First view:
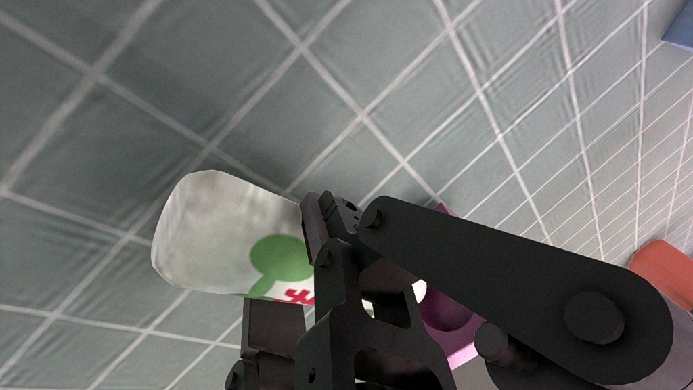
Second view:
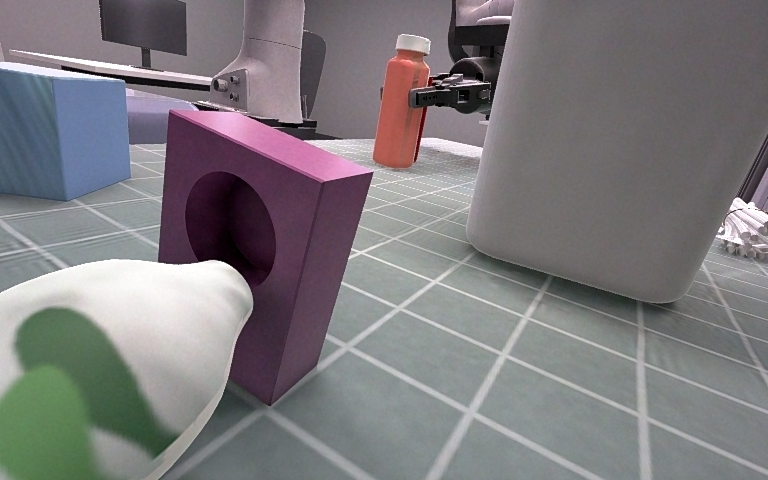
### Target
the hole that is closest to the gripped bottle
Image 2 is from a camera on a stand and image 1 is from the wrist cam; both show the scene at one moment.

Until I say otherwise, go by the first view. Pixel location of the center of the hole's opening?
[444, 297]
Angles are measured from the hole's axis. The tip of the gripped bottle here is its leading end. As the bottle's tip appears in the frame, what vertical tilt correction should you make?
Tip tilted down
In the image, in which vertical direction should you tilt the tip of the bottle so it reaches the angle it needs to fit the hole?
Down
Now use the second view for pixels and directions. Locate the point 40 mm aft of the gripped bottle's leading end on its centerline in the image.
[45, 414]
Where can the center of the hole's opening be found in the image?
[227, 233]
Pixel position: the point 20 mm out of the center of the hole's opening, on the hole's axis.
[154, 254]
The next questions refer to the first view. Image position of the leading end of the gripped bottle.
[413, 287]
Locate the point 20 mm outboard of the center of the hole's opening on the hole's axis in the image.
[424, 289]
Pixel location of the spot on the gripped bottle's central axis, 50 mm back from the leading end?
[337, 266]
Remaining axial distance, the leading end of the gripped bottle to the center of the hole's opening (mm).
7.6 mm
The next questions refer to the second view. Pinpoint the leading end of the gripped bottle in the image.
[225, 291]
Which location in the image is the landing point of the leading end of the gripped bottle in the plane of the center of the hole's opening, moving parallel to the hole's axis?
[248, 280]
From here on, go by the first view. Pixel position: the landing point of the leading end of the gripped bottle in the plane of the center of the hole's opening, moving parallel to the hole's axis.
[420, 290]
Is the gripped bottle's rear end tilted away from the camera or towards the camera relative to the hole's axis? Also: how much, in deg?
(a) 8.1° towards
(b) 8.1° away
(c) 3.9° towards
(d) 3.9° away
b
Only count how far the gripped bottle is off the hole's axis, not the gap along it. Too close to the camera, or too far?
Too far.
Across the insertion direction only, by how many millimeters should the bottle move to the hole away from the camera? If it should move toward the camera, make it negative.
-13.3 mm
